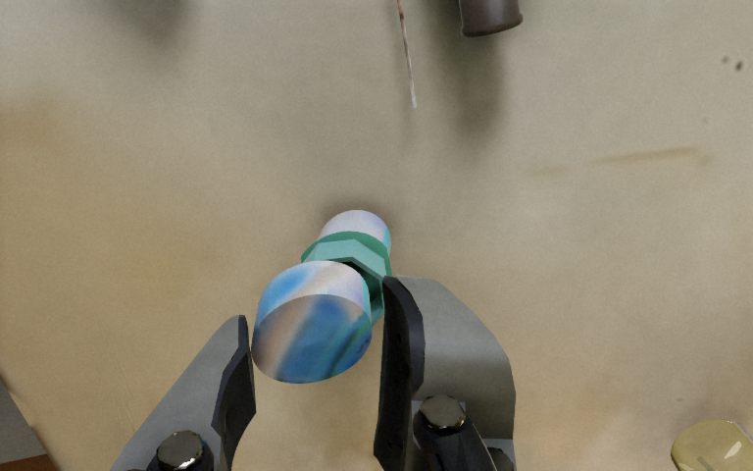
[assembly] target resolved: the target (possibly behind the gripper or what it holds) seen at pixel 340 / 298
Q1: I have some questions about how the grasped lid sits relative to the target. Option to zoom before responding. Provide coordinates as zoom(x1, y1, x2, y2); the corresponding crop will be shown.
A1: zoom(100, 170, 400, 470)
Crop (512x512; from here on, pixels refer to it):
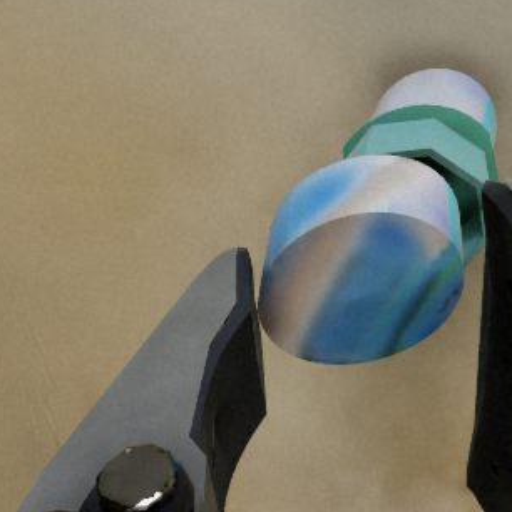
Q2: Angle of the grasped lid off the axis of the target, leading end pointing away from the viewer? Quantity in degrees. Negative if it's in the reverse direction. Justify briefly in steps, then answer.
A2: If it were straight, the grasped lid would be seen about 34° from end-on
It's seen about 43° from end-on
Its tail end leans 43 - 34 = 9° away from the viewer, so its leading end points toward the viewer
=> -9
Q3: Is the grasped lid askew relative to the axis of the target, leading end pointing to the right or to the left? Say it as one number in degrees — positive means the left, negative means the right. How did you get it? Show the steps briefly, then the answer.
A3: Leading end at [364, 231]
10 mm back along its center line: [365, 275]
If it were straight, that would be at [355, 267]
The difference has a component of 10.9 px to the right
At about 6.55 px/mm, that's 10.9 / 6.55 = 1.7 mm
Its tail end leans asin(1.7 / 10) = 10° that way, so its leading end points to the left
=> 10
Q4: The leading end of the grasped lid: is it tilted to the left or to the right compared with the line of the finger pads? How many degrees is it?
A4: Left, 1°
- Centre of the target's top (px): [411, 219]
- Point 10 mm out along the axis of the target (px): [405, 254]
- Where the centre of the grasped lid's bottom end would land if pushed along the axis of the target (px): [367, 216]
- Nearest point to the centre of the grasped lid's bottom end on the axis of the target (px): [408, 235]
